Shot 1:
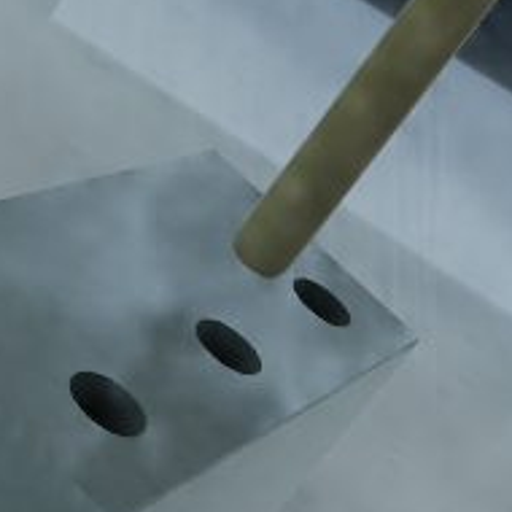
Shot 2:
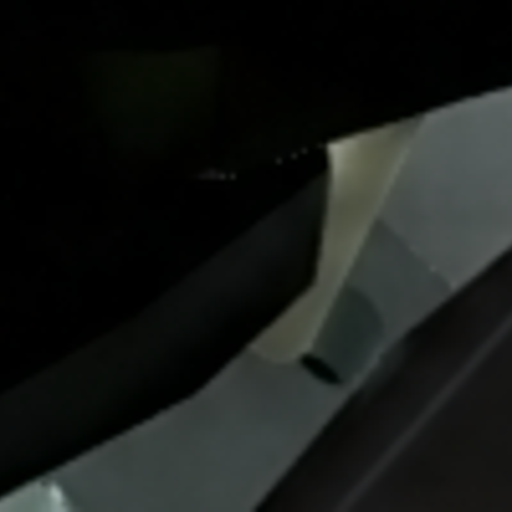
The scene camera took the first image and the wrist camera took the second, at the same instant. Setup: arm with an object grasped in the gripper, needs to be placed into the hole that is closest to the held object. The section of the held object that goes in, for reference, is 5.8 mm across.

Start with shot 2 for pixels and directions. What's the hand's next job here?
Move the object 5.1 mm right. Then guide it straight in.
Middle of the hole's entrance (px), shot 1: (228, 346)
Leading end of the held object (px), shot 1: (253, 263)
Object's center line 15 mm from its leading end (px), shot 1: (351, 134)
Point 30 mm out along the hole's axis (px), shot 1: (433, 83)
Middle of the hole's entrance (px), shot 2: (337, 333)
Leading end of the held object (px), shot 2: (277, 323)
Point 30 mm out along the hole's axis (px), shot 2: (384, 244)
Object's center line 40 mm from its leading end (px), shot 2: (332, 197)
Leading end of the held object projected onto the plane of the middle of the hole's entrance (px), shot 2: (269, 339)
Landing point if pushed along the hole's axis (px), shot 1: (216, 310)
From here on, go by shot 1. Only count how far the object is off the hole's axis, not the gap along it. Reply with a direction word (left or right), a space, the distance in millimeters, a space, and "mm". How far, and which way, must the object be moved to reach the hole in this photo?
right 2.8 mm
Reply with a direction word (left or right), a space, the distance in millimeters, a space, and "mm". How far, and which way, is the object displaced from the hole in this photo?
left 2.8 mm
